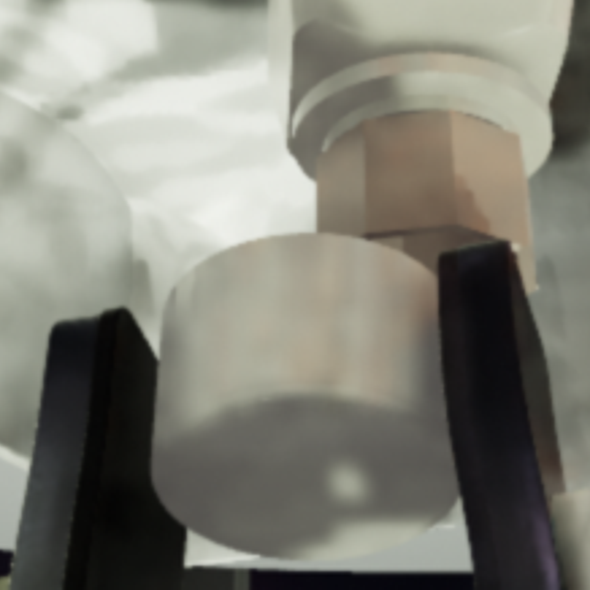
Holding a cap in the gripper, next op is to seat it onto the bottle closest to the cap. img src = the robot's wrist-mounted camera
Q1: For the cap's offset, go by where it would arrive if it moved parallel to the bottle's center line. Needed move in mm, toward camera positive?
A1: -8.0 mm
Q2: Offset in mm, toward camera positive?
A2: 8.0 mm
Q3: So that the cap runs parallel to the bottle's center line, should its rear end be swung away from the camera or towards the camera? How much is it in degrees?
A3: 12 deg away
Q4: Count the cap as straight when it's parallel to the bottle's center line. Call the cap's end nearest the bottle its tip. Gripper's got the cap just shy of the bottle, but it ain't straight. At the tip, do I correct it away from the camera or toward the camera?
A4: Toward
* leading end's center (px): (309, 330)
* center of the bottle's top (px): (427, 280)
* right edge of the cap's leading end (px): (458, 326)
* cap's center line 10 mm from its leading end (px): (309, 413)
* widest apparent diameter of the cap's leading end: 296 px
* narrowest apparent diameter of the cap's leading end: 181 px
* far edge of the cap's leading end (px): (316, 414)
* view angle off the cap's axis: 53 deg
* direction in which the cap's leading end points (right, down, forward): [0.00, -0.69, 0.72]
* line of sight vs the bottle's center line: 63 deg
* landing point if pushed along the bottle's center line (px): (310, 248)
